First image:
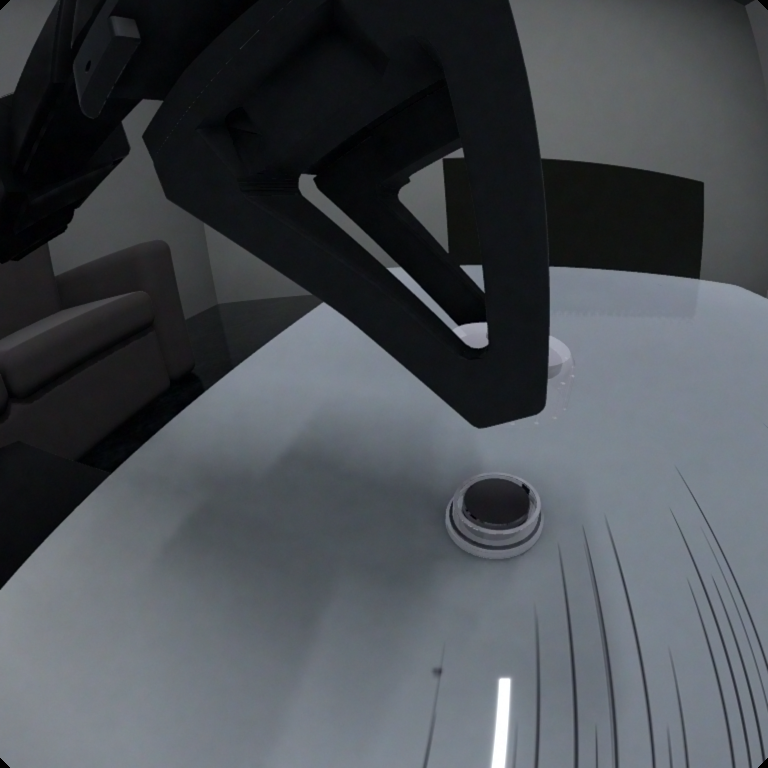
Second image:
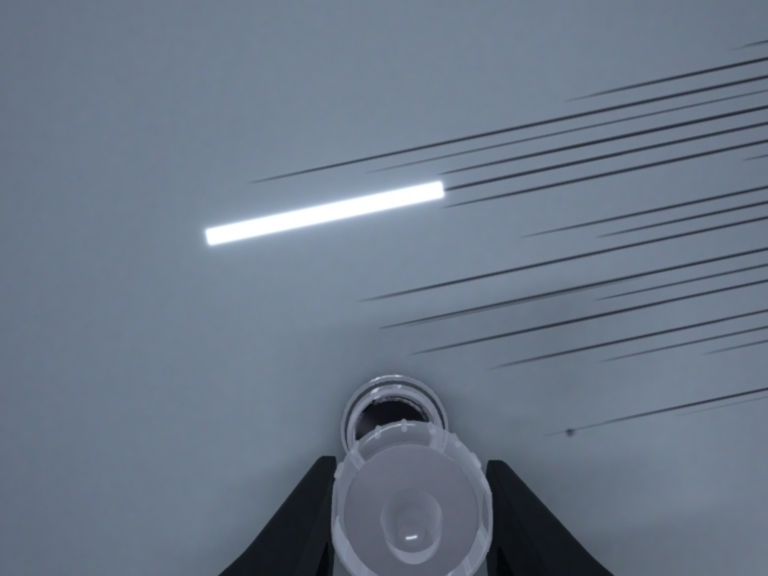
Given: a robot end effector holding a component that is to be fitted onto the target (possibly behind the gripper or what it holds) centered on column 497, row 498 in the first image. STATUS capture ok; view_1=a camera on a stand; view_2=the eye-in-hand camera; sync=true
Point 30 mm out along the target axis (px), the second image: (395, 480)
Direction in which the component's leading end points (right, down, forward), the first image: [-0.01, 0.89, 0.45]
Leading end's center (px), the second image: (409, 496)
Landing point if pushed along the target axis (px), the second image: (402, 441)
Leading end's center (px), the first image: (502, 392)
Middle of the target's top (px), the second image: (392, 437)
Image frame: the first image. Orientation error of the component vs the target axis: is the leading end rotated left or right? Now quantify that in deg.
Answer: 5.6° left
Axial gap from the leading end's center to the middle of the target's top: 0.0355 m
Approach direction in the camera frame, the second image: [-0.01, -0.03, 1.00]
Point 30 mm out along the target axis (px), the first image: (507, 408)
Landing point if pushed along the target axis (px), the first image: (491, 504)
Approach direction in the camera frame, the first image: [0.09, 0.90, 0.44]
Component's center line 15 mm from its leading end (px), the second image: (412, 524)
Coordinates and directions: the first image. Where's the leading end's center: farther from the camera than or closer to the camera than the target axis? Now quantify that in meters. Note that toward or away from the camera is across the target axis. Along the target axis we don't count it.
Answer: 0.0025 m closer
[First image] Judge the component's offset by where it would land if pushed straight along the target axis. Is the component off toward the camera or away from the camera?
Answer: toward the camera
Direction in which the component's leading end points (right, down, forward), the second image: [0.02, 0.07, 1.00]
